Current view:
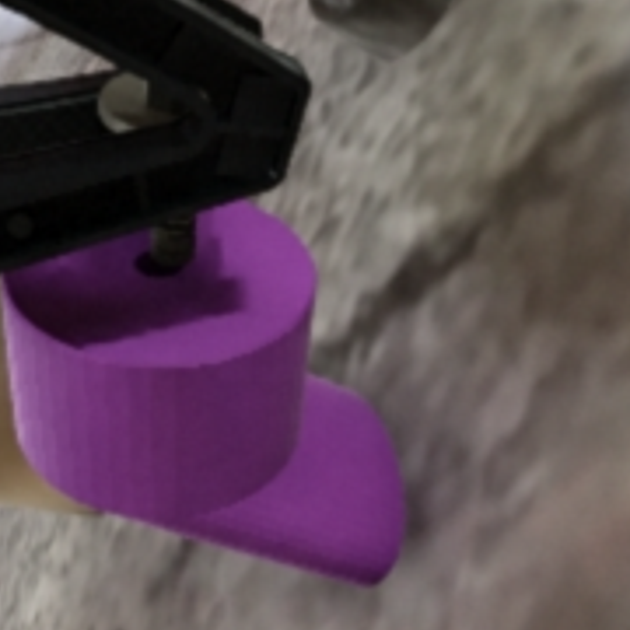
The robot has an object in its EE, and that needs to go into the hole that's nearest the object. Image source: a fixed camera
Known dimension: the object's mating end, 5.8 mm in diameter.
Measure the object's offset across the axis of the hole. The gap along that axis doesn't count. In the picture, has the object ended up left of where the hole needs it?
No
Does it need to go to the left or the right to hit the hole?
left
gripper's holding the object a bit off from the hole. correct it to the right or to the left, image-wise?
to the left
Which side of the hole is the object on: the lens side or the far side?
the lens side
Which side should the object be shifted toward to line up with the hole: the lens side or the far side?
the far side
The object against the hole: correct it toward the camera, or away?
away
